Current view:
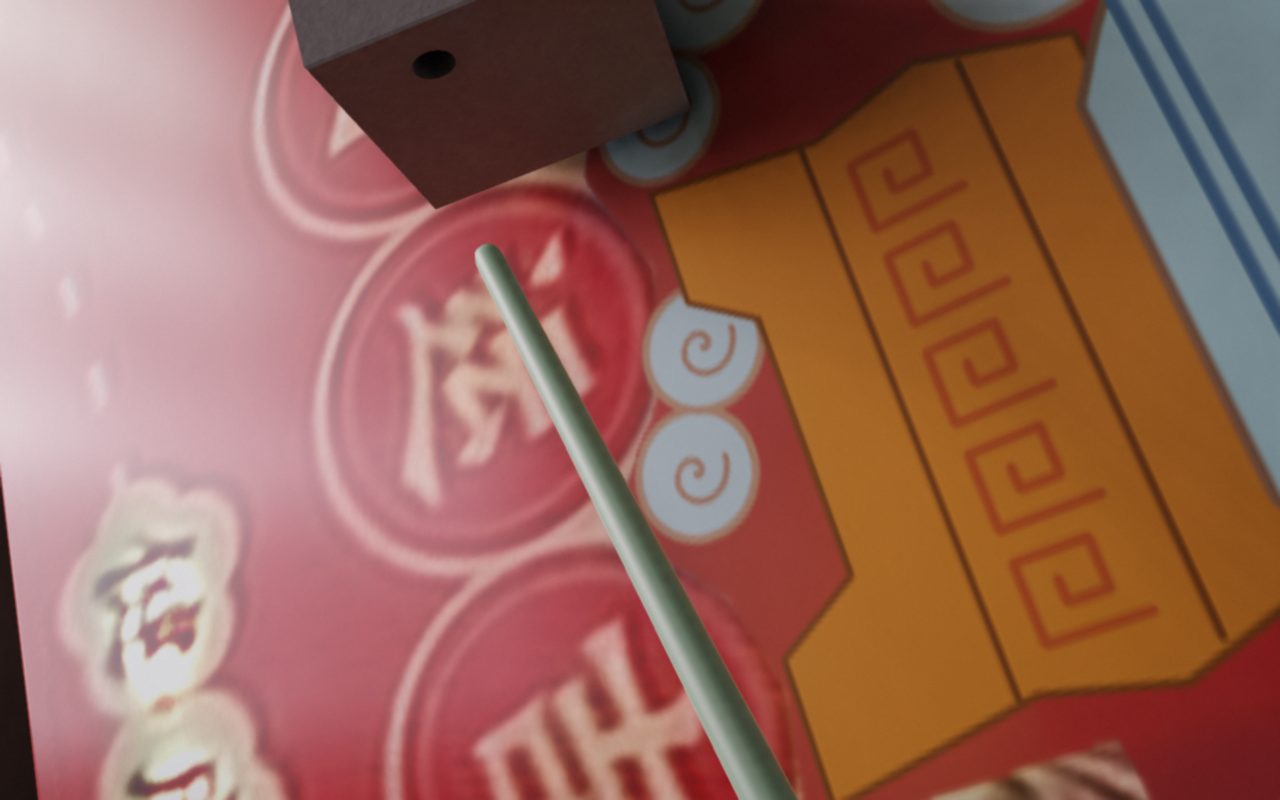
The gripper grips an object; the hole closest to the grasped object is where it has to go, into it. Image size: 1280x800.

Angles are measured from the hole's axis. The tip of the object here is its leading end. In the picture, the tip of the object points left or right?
left
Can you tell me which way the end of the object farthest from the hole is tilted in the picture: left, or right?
Right
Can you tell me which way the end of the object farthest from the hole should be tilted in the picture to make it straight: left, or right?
Left
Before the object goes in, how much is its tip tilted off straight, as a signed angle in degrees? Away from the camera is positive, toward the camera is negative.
+16°
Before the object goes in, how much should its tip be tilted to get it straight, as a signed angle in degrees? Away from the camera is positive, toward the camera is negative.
-16°
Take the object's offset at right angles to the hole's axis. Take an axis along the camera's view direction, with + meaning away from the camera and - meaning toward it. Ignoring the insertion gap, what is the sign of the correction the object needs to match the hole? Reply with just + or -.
+
